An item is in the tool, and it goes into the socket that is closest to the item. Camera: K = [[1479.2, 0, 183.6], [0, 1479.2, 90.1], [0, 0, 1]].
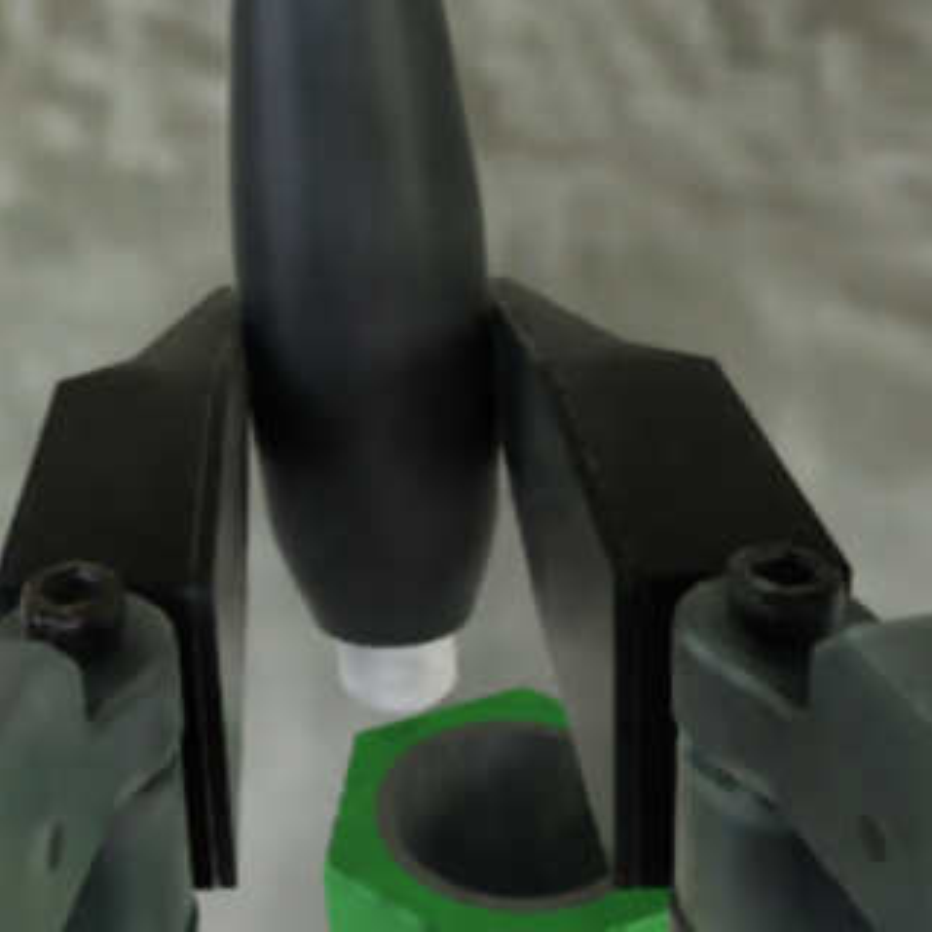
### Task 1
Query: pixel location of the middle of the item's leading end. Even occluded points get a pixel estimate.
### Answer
(399, 681)
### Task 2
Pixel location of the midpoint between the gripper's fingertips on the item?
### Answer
(361, 307)
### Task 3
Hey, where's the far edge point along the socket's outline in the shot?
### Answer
(503, 730)
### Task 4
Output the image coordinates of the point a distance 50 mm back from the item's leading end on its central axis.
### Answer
(347, 142)
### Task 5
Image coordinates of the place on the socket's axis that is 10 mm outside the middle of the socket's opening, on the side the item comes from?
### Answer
(506, 712)
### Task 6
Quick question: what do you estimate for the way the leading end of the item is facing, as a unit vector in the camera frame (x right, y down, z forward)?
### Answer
[0.11, 0.98, 0.15]
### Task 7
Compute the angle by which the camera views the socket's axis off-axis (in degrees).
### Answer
52°
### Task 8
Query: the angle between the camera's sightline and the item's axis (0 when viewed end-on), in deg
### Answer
59°
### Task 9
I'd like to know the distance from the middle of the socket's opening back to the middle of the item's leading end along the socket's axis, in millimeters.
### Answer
14.7 mm
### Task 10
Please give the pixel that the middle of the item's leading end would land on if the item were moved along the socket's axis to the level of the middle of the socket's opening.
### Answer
(412, 822)
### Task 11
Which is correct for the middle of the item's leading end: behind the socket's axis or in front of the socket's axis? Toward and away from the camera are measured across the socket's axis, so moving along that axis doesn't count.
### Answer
in front
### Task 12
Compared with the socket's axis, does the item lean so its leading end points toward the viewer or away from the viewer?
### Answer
toward
